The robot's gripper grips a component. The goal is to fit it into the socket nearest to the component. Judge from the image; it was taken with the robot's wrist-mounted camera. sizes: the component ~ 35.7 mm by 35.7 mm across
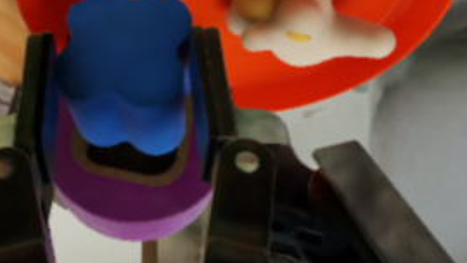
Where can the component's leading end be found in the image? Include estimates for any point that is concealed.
(134, 100)
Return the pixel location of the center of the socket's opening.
(132, 124)
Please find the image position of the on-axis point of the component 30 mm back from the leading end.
(126, 59)
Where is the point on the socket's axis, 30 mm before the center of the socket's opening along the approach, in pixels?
(132, 93)
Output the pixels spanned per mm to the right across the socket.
2.6
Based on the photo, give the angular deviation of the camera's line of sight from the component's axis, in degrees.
23°
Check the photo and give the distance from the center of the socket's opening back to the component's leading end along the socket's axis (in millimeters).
32.5 mm
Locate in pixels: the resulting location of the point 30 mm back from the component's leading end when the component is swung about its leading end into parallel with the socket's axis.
(134, 60)
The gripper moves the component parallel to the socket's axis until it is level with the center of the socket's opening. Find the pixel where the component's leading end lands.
(135, 132)
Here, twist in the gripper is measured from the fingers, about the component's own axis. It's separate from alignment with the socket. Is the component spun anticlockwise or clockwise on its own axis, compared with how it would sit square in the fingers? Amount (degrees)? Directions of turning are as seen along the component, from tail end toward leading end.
Clockwise, 12°
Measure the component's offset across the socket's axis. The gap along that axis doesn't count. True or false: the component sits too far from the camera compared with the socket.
False
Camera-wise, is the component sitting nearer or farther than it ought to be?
nearer
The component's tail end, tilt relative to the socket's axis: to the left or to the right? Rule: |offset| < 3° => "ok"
Left
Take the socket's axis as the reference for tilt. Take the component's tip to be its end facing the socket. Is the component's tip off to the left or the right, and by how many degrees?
The right, 4°
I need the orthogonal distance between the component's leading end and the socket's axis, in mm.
3.7 mm
